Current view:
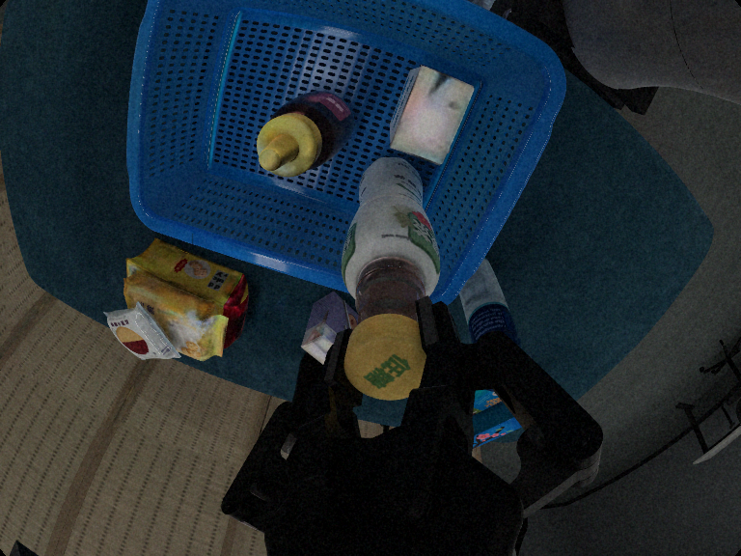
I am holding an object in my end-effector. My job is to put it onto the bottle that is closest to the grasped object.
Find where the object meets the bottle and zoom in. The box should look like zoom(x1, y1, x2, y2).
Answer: zoom(310, 290, 430, 410)
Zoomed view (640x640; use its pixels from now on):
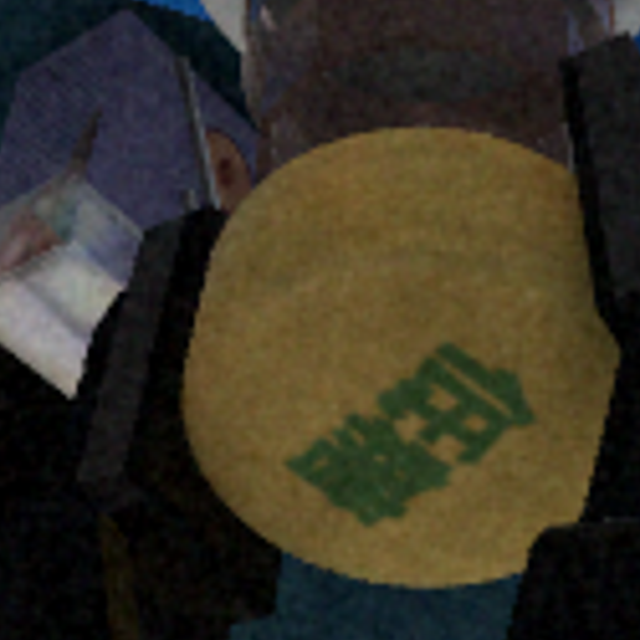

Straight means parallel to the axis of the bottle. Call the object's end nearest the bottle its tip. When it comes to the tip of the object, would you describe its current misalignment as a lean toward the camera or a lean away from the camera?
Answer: Away

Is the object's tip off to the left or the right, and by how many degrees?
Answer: The right, 2.1°

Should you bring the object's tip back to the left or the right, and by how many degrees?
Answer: The left, 2.1°

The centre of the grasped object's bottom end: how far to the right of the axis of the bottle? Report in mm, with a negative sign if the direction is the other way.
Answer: 0.2

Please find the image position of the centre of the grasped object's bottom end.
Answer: (426, 312)

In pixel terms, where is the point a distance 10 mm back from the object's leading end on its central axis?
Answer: (421, 383)

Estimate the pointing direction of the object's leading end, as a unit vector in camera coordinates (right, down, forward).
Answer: [0.10, -0.43, 0.90]

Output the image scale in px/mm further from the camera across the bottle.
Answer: 7.3

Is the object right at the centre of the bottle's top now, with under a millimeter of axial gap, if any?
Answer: No

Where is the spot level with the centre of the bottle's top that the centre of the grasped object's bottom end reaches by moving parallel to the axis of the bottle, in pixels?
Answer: (428, 173)
